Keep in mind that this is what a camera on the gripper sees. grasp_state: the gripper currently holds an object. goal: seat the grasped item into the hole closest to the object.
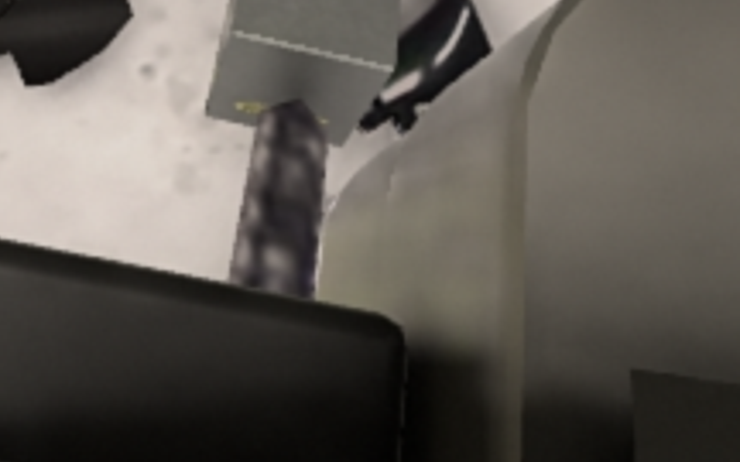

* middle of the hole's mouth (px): (281, 113)
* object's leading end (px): (294, 97)
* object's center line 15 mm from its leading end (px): (282, 192)
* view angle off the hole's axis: 65°
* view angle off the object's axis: 69°
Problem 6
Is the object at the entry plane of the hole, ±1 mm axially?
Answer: yes
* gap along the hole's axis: 0.1 mm
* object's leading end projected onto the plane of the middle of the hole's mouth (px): (294, 97)
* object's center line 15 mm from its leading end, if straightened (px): (281, 189)
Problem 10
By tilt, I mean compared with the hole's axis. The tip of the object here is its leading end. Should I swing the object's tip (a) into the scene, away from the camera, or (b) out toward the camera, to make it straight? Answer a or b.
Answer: a
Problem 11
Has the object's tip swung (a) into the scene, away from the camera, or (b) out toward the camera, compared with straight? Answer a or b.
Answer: b
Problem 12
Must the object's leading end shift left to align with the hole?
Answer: yes
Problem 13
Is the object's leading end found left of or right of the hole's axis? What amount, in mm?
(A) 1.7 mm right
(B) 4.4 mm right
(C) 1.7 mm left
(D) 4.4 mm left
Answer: A
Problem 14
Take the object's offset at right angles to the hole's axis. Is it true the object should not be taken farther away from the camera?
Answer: No
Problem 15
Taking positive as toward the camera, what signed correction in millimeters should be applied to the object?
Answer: -6.7 mm
